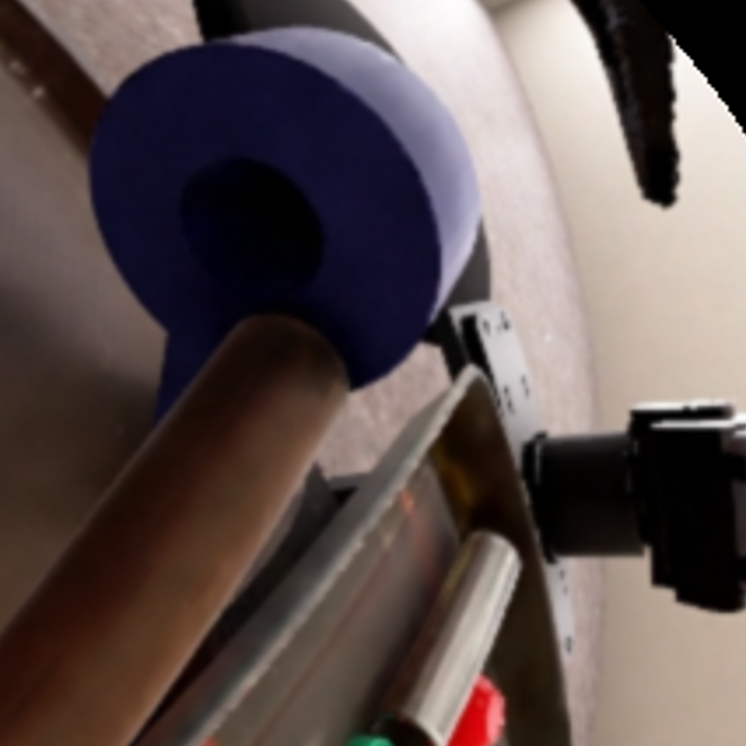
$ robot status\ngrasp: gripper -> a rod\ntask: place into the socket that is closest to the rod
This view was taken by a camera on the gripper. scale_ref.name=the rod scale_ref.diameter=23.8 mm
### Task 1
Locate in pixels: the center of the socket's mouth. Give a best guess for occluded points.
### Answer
[249, 231]

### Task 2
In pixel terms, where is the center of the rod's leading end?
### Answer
[288, 368]

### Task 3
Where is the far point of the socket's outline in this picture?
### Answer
[209, 274]

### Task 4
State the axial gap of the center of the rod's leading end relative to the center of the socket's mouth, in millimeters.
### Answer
3

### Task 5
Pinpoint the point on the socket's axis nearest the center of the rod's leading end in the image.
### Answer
[241, 236]

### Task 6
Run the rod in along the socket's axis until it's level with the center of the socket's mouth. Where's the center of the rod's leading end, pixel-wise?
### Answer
[295, 361]

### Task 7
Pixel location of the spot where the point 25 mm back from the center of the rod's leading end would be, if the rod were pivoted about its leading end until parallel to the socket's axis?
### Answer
[225, 438]

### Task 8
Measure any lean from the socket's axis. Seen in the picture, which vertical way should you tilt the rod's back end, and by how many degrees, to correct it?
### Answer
Up, 5°

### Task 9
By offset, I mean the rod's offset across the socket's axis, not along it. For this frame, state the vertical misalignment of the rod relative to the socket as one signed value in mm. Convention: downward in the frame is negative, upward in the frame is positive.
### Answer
-22 mm

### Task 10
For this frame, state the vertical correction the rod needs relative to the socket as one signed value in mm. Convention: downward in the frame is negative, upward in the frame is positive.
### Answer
+22 mm

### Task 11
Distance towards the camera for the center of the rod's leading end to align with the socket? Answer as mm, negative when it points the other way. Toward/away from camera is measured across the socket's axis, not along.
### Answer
13
